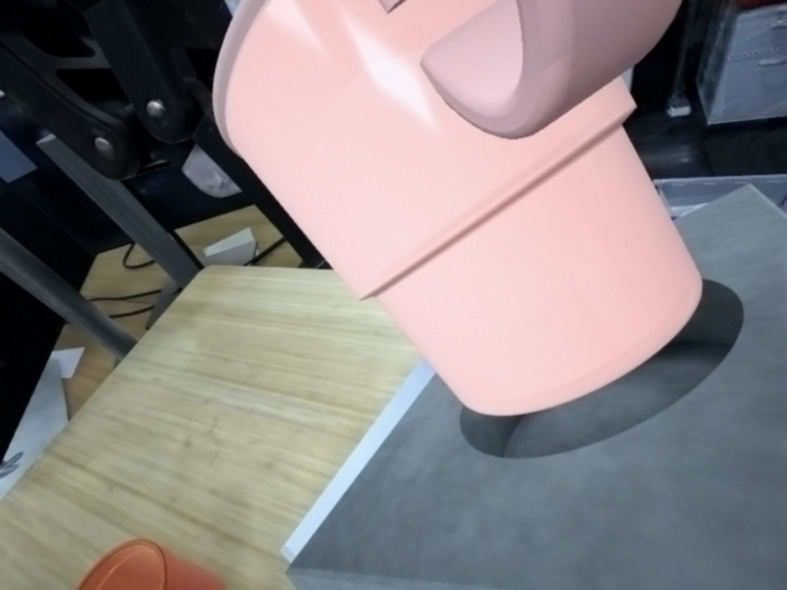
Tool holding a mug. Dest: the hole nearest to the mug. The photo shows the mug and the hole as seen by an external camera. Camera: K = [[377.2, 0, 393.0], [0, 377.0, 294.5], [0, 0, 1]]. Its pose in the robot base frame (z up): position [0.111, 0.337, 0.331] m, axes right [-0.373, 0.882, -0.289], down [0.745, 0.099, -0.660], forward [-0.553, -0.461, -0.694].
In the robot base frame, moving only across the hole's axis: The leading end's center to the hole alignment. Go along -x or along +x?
+x
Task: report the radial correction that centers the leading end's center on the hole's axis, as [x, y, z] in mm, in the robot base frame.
[2.3, 0.3, 1.4]
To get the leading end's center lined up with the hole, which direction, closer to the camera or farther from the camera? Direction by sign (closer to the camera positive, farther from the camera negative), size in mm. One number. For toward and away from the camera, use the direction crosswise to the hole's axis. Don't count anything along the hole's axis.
2.6
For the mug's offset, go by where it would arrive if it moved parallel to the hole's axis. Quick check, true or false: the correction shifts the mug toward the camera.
True
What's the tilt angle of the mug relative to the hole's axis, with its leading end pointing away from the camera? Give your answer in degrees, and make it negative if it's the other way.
0
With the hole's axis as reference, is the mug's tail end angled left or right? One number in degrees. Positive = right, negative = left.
1
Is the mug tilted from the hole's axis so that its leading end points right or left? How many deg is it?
1 degree left
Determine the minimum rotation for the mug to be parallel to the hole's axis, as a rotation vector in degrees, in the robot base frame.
[0, 0, 0]
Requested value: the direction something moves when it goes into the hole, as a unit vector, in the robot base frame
[0.36, 0.57, -0.73]
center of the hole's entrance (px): (573,356)
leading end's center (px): (565,338)
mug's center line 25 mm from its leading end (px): (492,232)
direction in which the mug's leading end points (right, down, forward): [0.58, 0.82, 0.05]
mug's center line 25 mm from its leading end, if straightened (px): (491,233)
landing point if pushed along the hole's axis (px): (573,350)
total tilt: 1 degree
